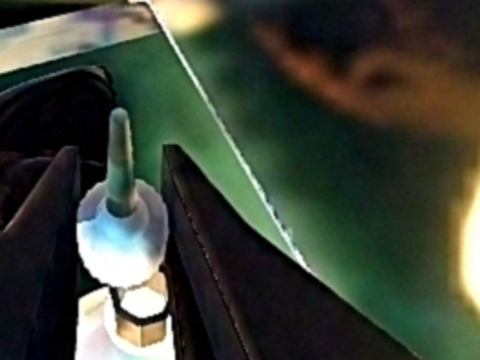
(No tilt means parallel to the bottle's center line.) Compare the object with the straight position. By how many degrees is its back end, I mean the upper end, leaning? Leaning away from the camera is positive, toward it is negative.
-14°
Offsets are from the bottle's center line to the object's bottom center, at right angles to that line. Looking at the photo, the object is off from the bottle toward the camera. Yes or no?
No
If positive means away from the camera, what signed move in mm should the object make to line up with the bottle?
-7.3 mm
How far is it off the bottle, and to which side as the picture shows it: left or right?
3.7 mm to the left
